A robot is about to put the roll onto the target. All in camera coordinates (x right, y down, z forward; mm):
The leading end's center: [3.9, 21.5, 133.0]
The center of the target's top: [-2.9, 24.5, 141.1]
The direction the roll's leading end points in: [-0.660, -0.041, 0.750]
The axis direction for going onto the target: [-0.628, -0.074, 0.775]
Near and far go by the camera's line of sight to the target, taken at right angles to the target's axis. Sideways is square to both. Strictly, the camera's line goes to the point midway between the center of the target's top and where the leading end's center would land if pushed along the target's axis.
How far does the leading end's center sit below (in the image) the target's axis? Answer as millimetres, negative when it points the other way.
-3.6
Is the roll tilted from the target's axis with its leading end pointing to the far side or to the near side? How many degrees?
Near side, 2°
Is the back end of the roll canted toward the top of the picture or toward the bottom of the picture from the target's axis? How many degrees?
Up, 3°
